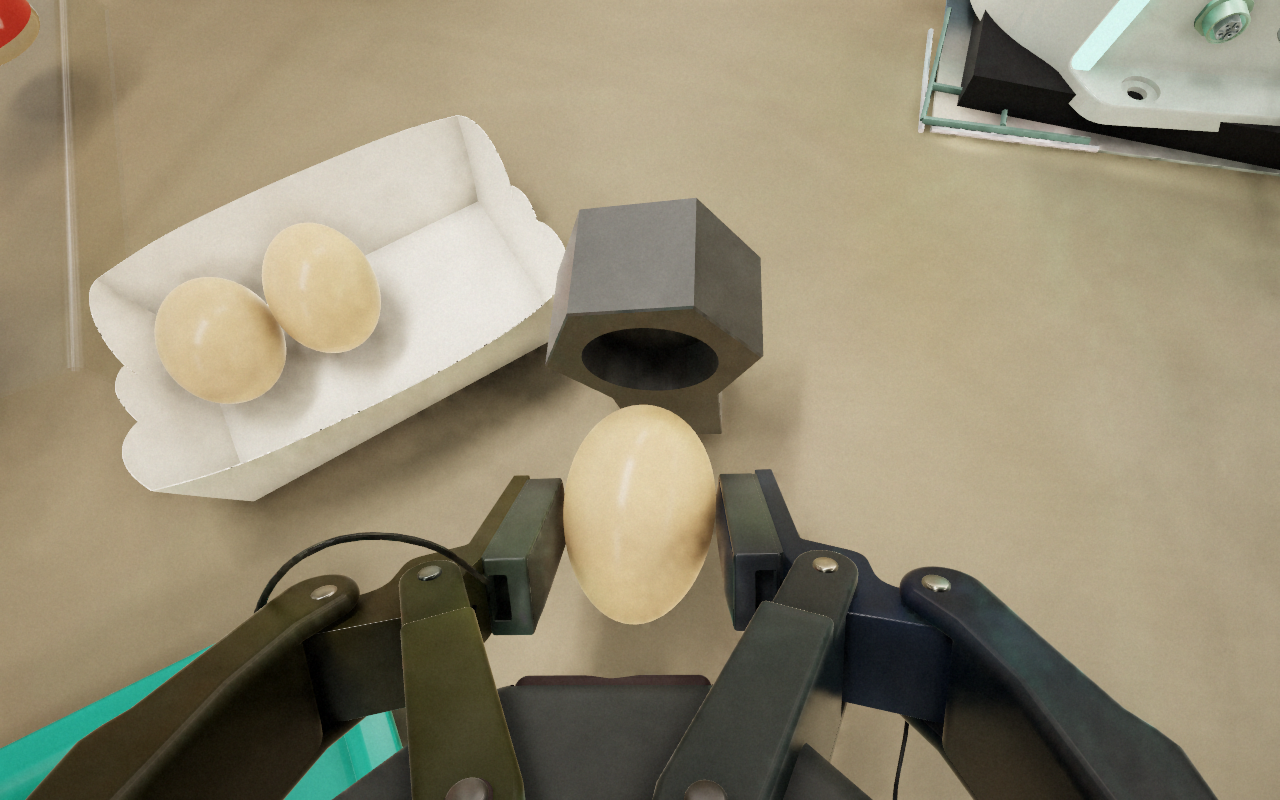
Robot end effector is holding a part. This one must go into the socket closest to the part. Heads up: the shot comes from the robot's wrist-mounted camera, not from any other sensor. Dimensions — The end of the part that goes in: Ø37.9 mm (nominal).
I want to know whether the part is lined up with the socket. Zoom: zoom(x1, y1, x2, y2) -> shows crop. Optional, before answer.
zoom(460, 250, 980, 770)
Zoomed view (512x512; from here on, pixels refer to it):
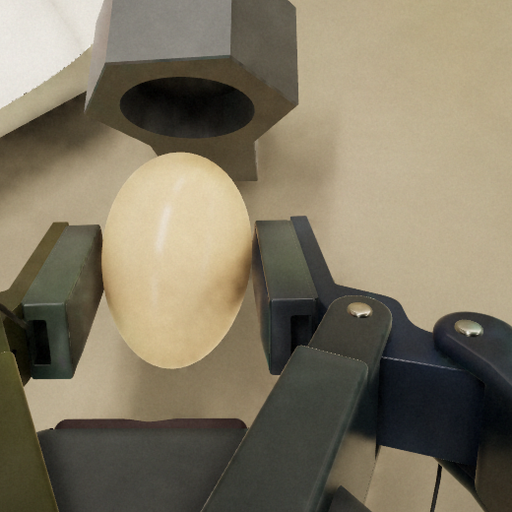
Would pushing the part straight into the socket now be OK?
No. Tilt the part's back end 8° nearer to the camera, pivoting on its leading end. Then push it straight in.
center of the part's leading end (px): (184, 154)
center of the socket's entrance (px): (186, 110)
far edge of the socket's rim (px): (185, 138)
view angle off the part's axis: 75°
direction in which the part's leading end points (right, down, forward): [0.08, -0.96, 0.26]
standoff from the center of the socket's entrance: 14.2 mm
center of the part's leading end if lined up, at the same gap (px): (184, 153)
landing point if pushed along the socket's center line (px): (187, 111)
